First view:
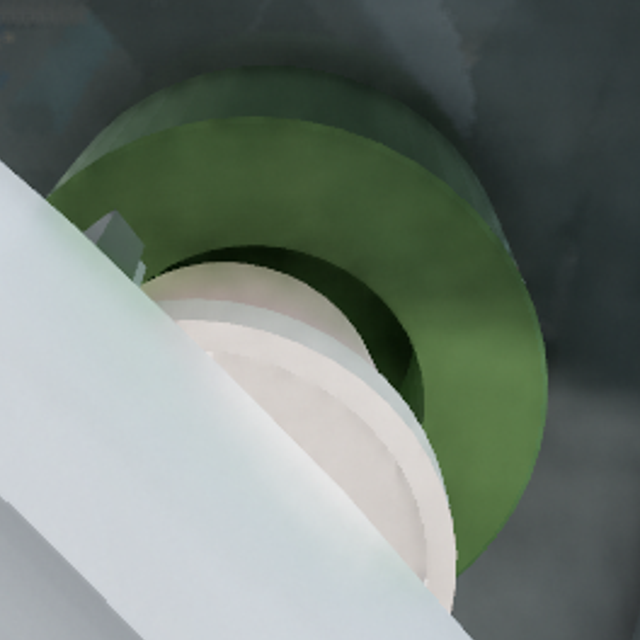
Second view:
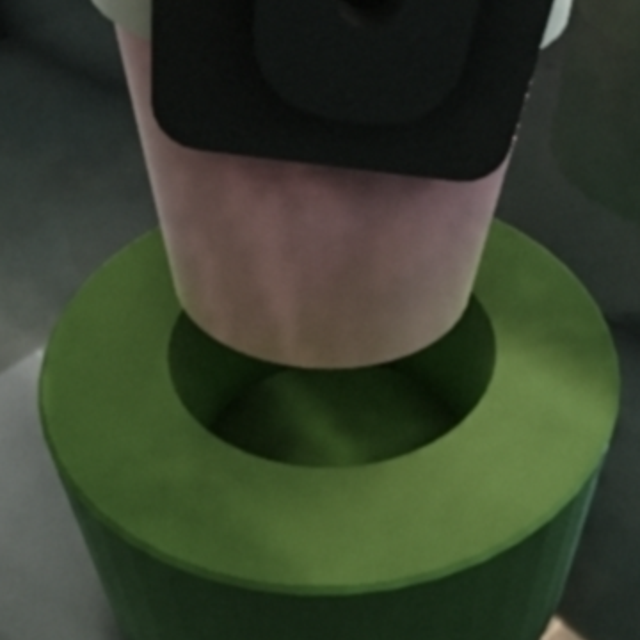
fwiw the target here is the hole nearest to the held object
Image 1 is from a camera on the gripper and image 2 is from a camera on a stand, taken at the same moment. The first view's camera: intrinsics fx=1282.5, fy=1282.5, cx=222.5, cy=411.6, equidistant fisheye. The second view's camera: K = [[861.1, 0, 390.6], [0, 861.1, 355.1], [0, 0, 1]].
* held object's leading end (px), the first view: x=226, y=413
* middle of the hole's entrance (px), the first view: x=256, y=406
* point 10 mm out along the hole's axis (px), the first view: x=252, y=435
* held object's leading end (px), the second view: x=324, y=271
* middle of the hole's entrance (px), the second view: x=333, y=339
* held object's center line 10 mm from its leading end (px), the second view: x=326, y=214
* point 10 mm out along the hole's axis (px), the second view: x=332, y=289
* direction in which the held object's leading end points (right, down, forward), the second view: [-0.08, 0.76, 0.65]
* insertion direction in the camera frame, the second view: [-0.02, 0.72, 0.70]
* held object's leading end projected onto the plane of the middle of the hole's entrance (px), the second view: x=326, y=318
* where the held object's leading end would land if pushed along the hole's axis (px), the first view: x=231, y=386
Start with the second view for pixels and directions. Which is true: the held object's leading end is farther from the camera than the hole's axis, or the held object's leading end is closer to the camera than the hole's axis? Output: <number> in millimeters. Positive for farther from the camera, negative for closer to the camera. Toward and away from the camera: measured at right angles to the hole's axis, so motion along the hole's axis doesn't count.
5
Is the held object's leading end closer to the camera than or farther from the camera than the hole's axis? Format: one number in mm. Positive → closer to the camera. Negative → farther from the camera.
-5
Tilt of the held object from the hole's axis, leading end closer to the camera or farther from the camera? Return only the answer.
closer
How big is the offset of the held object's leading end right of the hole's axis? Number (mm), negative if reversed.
-1
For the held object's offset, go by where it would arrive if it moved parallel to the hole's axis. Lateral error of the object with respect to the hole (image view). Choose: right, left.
Left
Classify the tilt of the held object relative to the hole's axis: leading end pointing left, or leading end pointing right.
left
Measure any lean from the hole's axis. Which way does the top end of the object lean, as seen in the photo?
Right
